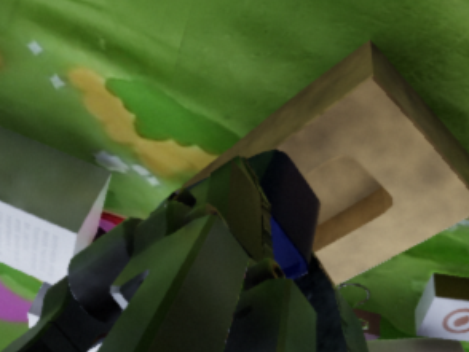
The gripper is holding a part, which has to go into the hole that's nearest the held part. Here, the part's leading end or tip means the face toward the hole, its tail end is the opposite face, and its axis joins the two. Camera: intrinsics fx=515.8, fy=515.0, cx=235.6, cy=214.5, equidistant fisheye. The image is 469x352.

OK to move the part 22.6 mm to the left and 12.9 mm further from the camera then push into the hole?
No. That move goes the wrong way. Tilt the part's tail end 7° to the right and 3° further from the camera, pivoting on its leading end. Turn it 10° anticlockwise, as seen from its tail end. Shift the part 22.6 mm to the right and 12.9 mm further from the camera. Then push it straight in.
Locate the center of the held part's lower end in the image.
(237, 203)
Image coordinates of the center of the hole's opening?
(311, 215)
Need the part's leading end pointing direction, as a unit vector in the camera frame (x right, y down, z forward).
[0.29, -0.62, 0.73]
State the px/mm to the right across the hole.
3.1
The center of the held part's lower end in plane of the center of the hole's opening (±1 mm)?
no
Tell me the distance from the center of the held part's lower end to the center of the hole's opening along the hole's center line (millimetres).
14.9 mm
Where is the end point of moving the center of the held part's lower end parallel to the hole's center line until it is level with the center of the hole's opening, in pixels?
(246, 171)
